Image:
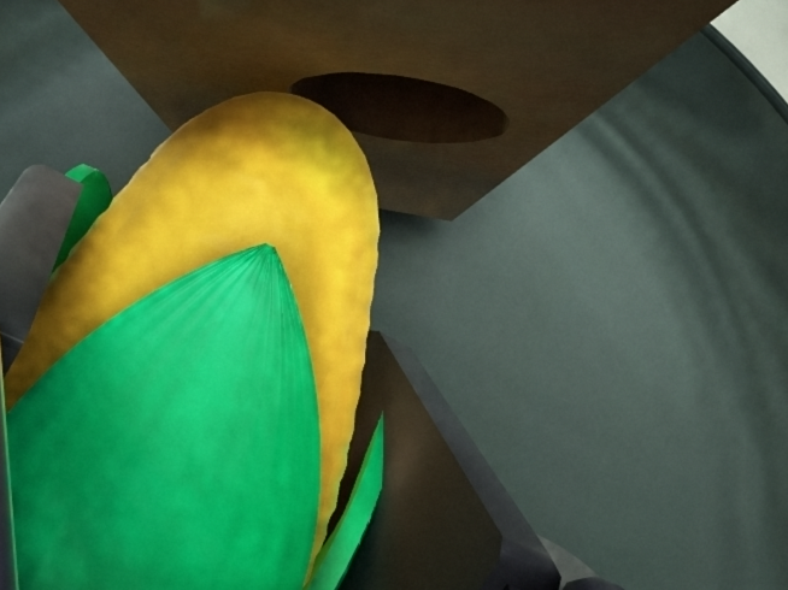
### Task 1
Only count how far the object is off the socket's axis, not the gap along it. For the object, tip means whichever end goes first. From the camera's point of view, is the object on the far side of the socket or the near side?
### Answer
The near side
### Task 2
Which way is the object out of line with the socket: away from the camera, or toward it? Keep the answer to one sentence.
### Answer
It is out of line toward the camera.
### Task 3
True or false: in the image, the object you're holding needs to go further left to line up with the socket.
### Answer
False
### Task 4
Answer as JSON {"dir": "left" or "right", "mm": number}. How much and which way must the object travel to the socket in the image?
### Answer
{"dir": "right", "mm": 11}
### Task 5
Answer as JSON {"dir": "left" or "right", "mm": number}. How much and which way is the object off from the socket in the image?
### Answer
{"dir": "left", "mm": 11}
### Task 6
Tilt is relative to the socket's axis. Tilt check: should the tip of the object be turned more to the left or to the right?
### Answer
left
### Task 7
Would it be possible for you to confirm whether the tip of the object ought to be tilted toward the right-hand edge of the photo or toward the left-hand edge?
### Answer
It ought to be tilted toward the left-hand edge.
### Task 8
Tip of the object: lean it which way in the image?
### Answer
Left
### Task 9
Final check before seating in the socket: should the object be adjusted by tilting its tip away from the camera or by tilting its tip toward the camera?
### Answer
It should be adjusted by tilting its tip 3° toward the camera.
